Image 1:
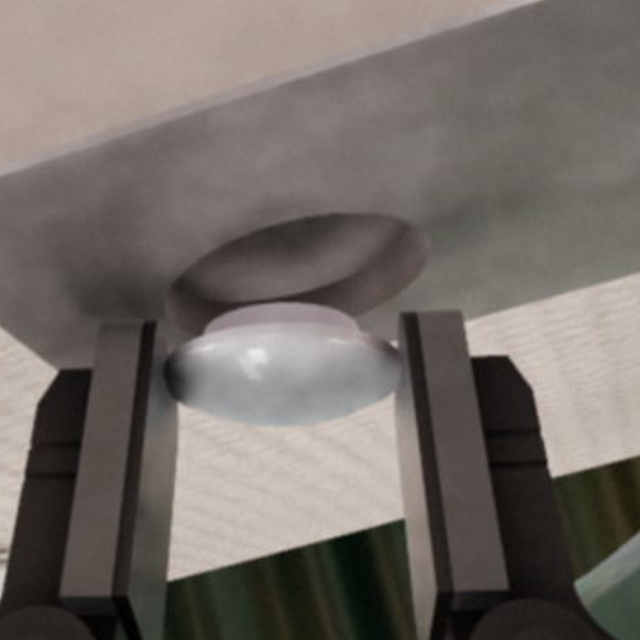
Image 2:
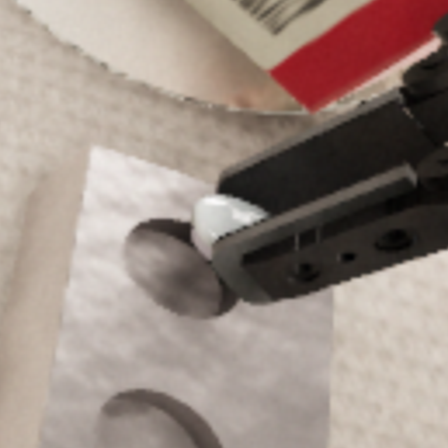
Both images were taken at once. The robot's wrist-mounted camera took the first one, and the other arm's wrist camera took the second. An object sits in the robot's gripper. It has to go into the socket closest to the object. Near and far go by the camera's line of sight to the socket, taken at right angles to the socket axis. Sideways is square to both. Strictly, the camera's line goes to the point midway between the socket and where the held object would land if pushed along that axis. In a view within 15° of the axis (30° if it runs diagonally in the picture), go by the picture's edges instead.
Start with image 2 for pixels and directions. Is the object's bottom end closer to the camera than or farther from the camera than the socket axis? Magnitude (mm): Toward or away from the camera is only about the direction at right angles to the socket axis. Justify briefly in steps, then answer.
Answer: Image 2: leading end at [223, 248], socket at [182, 267]
Image 1: leading end at [281, 334], socket at [298, 284]
Let g be the gap along the axis, d the offset away from image 2's camera, and s the offset downward in image 2
s ≈ 1.4 mm
In image 2 it looks 9.4 mm out along the axis: 0.81 g + 0.59 d = 9.4
In image 1 it looks 5.6 mm out along the axis: 0.91 g - 0.22 d - 0.35 s = 5.6
Solving: g = 7.9 mm, d = 5.1 mm
=> 5.1 mm farther

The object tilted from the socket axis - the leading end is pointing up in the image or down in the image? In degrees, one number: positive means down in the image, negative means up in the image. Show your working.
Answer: Leading end at [223, 248]
10 mm back along its center line: [261, 224]
If it were straight, that would be at [259, 228]
The difference has a component of 2.9 px up in the image
At about 3.89 px/mm, that's 2.9 / 3.89 = 0.7 mm
Its tail end leans asin(0.7 / 10) = 4° that way, so its leading end points down in the image
=> 4

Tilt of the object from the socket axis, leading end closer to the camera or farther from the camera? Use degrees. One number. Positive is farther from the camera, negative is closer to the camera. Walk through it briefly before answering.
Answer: Leading end at [223, 248]
10 mm back along its center line: [261, 224]
If it were straight, that would be at [259, 228]
The difference has a component of 4.8 px farther from the camera
At about 2.8 px/mm, that's 4.8 / 2.8 = 1.7 mm
Its tail end leans asin(1.7 / 10) = 10° that way, so its leading end points closer to the camera
=> -10
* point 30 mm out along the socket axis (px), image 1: [353, 505]
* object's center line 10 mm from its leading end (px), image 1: [283, 411]
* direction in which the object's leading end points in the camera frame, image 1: [-0.01, -0.93, 0.36]
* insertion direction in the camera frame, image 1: [-0.20, -0.92, 0.35]
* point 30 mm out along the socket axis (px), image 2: [290, 204]
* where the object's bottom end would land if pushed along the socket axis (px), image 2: [197, 263]
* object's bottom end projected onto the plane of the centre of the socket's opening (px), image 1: [267, 278]

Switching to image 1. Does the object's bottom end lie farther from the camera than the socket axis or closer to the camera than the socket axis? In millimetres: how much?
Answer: 3.9 mm closer

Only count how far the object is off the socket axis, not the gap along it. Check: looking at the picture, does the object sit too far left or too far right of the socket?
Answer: Too far left

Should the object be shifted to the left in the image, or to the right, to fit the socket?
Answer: It should be shifted to the right.
